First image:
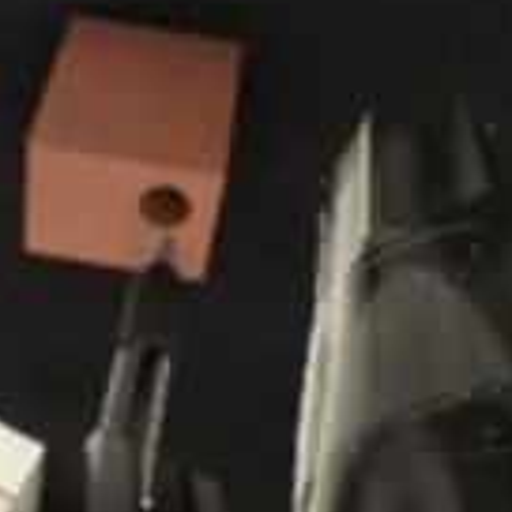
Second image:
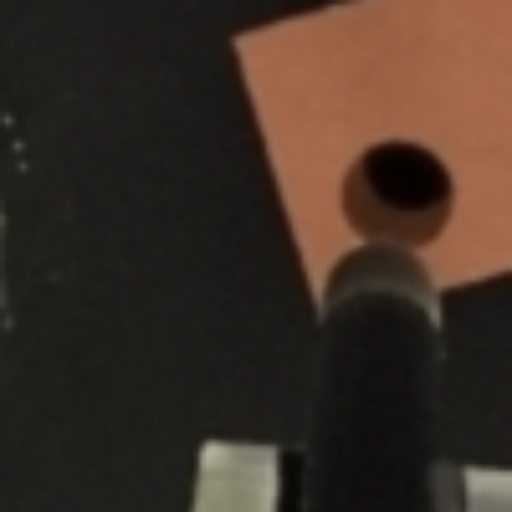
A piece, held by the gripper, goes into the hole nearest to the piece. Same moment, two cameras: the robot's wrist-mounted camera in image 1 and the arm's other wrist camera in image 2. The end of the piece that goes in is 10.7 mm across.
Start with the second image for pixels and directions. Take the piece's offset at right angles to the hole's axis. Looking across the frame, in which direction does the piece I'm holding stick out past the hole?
To the left.
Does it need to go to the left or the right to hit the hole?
right
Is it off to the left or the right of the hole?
left
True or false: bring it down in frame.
False
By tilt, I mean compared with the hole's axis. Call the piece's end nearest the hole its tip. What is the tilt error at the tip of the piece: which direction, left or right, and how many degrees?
Left, 2.4°
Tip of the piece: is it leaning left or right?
Left.
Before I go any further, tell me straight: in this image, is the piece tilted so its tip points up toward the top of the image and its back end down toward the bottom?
Yes
